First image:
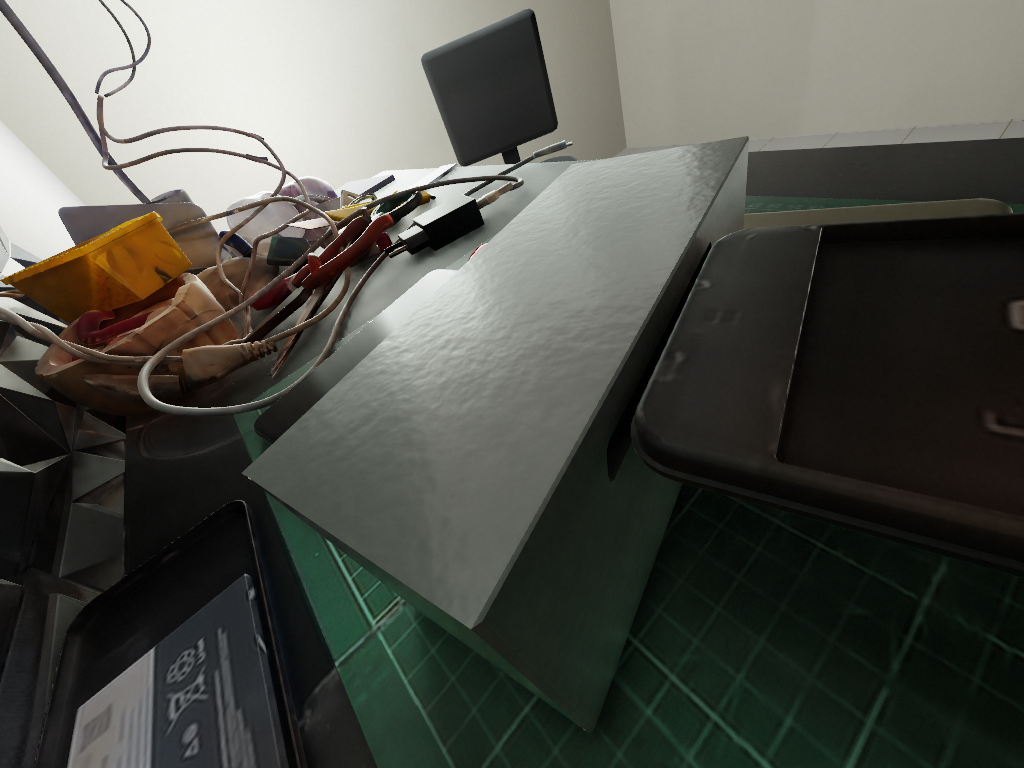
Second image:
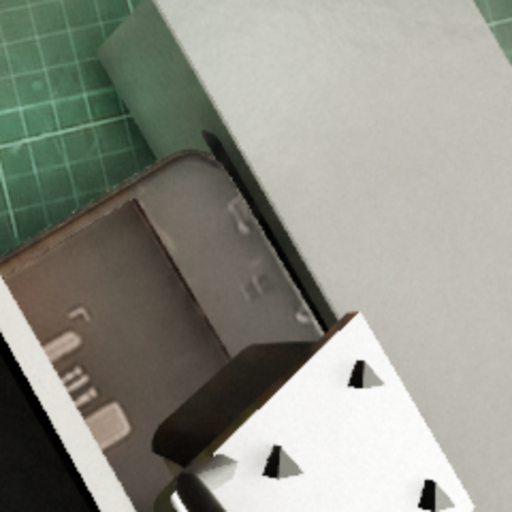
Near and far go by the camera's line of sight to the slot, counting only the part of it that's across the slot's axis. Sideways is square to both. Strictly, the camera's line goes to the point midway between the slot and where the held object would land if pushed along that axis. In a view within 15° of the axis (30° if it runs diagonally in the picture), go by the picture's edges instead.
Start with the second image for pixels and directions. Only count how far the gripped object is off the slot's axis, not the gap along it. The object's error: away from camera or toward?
Toward the camera.
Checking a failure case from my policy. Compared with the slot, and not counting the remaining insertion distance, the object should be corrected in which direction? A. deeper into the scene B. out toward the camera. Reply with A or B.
A
